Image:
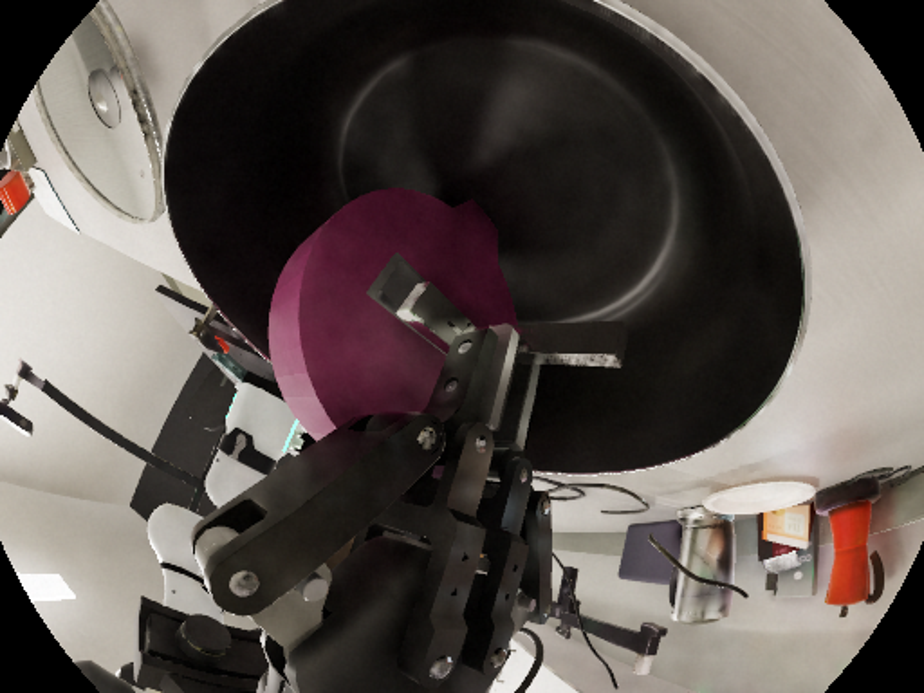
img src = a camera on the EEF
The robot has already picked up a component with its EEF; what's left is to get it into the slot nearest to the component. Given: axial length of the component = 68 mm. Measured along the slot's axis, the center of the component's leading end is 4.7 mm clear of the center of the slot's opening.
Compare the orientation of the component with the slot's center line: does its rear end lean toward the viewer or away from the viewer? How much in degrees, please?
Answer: 4.7 degrees toward
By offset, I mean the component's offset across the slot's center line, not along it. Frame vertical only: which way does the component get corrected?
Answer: Toward the top
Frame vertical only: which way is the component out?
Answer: Toward the bottom
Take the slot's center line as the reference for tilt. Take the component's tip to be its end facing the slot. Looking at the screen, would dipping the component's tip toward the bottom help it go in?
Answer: Yes
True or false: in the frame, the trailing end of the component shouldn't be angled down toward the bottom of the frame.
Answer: True
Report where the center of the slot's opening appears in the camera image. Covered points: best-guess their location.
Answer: (441, 326)
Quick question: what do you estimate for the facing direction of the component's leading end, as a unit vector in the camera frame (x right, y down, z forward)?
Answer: [-0.71, 0.02, 0.70]
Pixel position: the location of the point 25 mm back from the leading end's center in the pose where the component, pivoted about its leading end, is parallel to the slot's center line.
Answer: (504, 332)
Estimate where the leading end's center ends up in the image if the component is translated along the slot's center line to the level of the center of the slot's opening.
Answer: (444, 343)
